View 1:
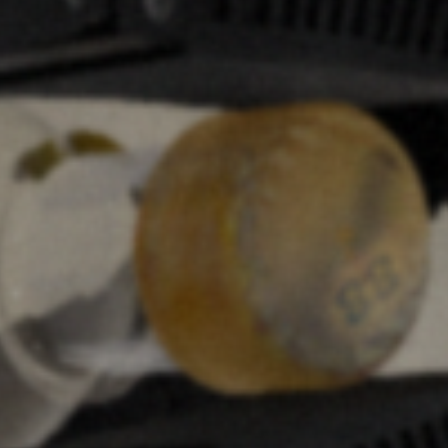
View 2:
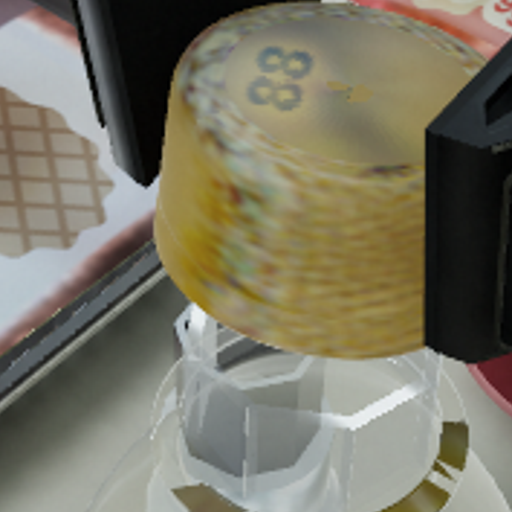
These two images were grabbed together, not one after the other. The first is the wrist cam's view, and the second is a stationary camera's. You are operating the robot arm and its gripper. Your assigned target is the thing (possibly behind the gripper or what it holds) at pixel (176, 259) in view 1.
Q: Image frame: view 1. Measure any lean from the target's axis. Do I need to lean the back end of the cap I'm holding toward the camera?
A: No.
